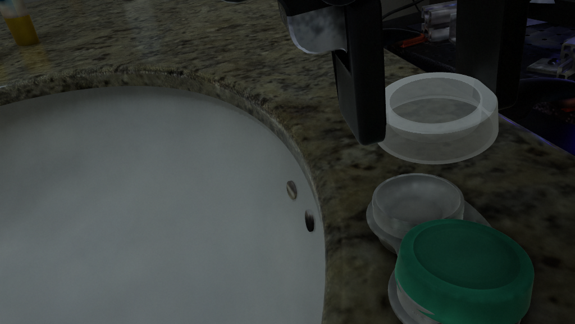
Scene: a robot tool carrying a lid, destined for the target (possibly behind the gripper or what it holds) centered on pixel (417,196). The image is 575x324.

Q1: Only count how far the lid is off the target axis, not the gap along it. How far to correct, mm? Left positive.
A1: 4.2 mm
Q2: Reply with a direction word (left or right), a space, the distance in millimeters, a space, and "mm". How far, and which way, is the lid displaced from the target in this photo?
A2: right 4.2 mm
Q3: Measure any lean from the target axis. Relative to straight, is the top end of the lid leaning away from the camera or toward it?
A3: It leans 7 degrees toward the camera.
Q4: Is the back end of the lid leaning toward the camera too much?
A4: Yes
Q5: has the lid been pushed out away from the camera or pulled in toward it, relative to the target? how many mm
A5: pulled in toward the camera, 3.4 mm
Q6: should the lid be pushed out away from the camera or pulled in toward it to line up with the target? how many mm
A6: pushed out away from the camera, 3.4 mm
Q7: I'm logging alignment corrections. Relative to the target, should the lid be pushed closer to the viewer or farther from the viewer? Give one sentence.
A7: It should be pushed farther from the viewer.
